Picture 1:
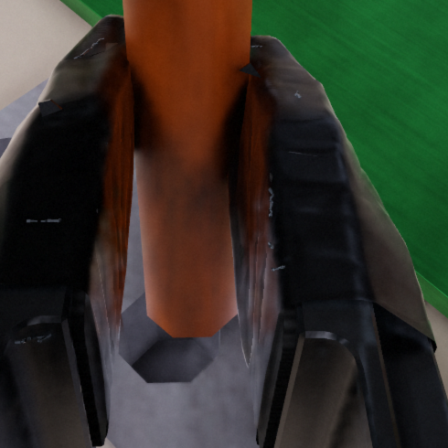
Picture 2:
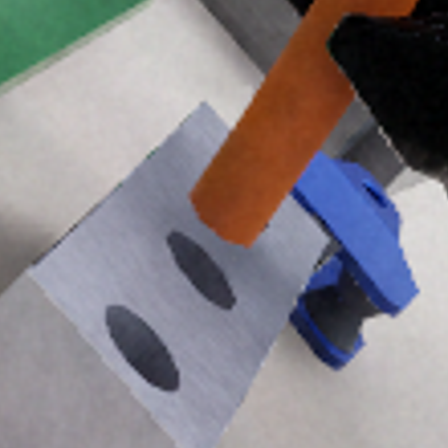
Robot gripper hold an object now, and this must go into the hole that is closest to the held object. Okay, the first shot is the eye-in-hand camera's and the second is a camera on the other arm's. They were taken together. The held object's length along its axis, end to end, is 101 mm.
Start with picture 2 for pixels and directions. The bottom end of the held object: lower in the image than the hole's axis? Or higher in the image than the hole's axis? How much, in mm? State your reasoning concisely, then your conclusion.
Leading end at (222, 216), hole at (201, 270)
Gap along the axis ≈ 9.6 mm
Pushed straight in, it lands at (188, 251)
Its miss has a component of 22.8 px up in the image
Scale that way ≈ 5.39 px/mm
Offset = 22.8 / 5.39 = 4.2 mm
Answer: 4.2 mm higher
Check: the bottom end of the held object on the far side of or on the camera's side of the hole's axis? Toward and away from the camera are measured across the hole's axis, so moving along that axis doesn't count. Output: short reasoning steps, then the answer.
Picture 2: leading end at (222, 216), hole at (201, 270)
Picture 1: leading end at (192, 300), hole at (170, 332)
Let g be the gap along the axis, d the offset away from picture 2's camera, and s the offset downward in picture 2
s ≈ -4.2 mm
In picture 2 it looks 9.5 mm out along the axis: 0.95 g + 0.32 d = 9.5
In picture 1 it looks 4.8 mm out along the axis: 0.37 g - 0.75 d - 0.55 s = 4.8
Solving: g = 9.5 mm, d = 1.4 mm
Answer: Far side
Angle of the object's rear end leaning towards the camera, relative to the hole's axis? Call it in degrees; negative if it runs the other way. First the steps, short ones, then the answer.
If it were straight, the object would be seen about 73° from end-on
It's seen about 63° from end-on
Its rear end leans 73 - 63 = 10° towards the camera, so its leading end points away from the camera
Answer: 10
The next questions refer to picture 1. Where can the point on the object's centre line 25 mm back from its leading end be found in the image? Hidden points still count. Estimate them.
(191, 197)
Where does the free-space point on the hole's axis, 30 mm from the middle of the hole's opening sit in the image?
(163, 255)
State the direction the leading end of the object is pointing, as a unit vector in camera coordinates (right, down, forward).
[-0.05, 0.76, 0.65]
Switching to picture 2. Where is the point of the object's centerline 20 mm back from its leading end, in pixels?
(279, 133)
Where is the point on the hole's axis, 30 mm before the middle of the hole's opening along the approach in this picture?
(312, 157)
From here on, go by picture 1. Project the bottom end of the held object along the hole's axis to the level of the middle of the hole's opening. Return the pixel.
(193, 322)
